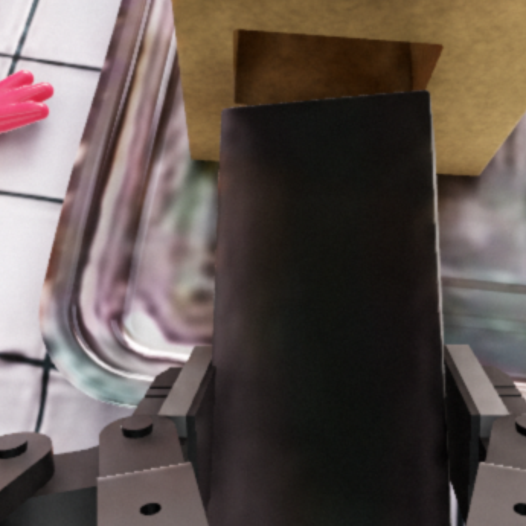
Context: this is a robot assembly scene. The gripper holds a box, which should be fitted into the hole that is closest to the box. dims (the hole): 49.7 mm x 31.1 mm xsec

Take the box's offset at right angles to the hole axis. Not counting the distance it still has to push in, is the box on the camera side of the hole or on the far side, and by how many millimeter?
On the far side, 1.8 mm.

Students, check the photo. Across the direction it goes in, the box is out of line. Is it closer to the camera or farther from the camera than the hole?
Farther

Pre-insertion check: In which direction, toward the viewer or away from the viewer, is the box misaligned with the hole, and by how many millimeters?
Away from the viewer, 1.8 mm

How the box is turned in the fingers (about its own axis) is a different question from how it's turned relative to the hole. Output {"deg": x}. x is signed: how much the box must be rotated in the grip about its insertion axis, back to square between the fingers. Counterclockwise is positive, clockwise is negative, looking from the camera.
{"deg": -10}

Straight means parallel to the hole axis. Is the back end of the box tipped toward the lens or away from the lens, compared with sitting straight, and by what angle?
Away from the lens, 4°

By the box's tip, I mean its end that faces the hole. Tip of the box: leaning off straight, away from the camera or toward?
Toward

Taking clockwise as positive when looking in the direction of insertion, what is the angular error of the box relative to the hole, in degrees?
-17°

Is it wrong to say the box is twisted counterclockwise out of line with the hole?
No
